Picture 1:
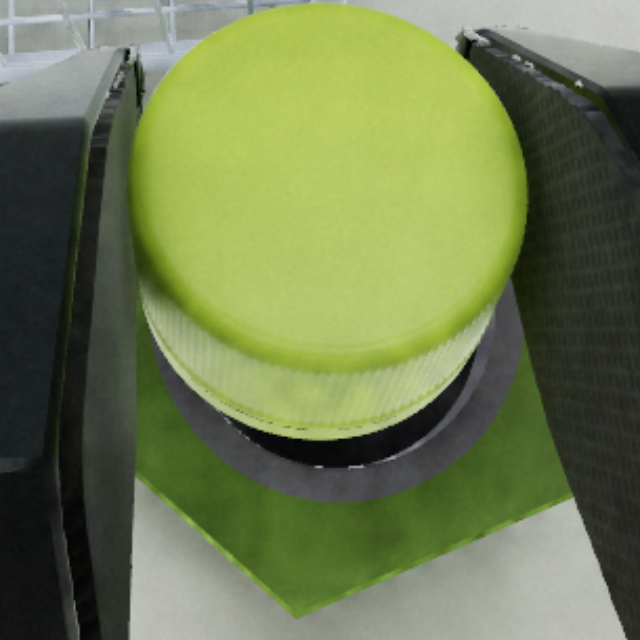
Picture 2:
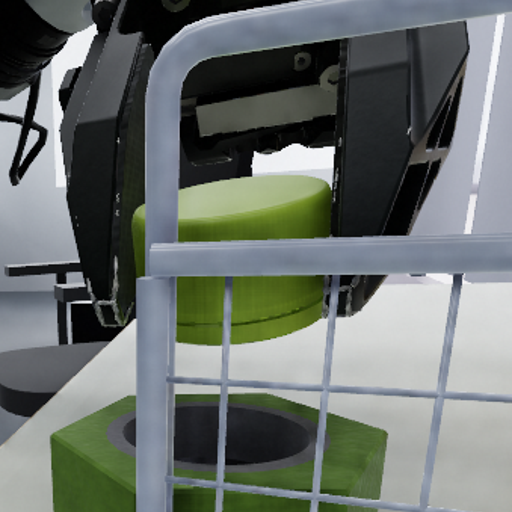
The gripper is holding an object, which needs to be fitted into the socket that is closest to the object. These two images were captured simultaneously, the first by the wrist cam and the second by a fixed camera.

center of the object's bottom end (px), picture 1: [314, 258]
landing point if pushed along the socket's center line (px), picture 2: [226, 434]
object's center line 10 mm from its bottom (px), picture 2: [229, 249]
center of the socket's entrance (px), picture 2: [213, 431]
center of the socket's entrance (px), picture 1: [335, 298]
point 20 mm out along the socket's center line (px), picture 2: [217, 317]
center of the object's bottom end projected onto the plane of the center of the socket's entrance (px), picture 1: [310, 291]
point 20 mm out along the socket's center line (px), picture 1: [343, 268]
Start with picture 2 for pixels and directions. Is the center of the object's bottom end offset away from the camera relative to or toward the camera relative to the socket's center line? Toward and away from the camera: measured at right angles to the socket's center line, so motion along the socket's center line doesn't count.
toward
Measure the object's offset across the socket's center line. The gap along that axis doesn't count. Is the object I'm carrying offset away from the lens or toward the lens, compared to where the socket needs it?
It's offset toward the lens.
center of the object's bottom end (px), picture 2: [232, 310]
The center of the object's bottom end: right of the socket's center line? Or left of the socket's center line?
right
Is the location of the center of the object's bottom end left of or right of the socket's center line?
right
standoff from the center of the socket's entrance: 21.3 mm
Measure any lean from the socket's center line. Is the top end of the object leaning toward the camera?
Yes
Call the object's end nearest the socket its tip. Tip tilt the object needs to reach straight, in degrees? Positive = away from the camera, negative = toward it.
-12°
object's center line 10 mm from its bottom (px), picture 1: [321, 210]
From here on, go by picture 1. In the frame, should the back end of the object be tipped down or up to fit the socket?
down
